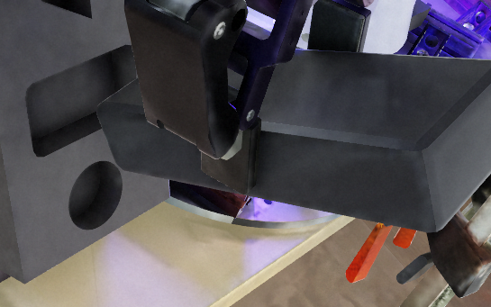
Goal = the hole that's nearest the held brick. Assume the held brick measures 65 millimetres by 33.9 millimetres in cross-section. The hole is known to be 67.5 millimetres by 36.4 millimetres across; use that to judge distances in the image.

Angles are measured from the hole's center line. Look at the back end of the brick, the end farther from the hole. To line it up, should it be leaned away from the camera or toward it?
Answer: Away
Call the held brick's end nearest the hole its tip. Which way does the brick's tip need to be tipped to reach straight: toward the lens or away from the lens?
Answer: Toward the lens, by 7.2°.
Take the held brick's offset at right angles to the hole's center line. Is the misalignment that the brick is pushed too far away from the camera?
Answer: Yes
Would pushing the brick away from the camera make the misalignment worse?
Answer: Yes
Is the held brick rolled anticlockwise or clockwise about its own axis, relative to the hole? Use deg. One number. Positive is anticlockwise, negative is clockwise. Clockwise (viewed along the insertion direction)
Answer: 9.1
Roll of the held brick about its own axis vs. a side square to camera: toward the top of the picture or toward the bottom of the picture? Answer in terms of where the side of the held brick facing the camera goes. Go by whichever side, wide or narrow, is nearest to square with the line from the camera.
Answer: Down
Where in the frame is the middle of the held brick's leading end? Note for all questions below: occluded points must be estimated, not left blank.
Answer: (151, 104)
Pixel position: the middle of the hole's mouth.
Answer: (85, 99)
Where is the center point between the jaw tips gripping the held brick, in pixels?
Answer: (284, 136)
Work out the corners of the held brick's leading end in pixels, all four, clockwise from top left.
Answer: (91, 107), (186, 42), (204, 101), (115, 168)
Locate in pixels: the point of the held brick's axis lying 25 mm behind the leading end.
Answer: (190, 109)
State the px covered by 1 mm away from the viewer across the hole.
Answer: 1.5
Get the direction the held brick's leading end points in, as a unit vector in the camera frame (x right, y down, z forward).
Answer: [-0.73, -0.17, 0.67]
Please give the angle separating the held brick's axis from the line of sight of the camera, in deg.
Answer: 43.2
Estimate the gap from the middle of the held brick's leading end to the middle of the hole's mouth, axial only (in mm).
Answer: 32.6
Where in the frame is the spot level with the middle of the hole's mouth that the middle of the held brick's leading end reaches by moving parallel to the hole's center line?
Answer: (101, 86)
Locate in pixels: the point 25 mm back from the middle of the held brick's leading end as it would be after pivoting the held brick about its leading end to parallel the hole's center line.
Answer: (193, 118)
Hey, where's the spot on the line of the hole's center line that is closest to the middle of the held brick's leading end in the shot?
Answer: (135, 117)
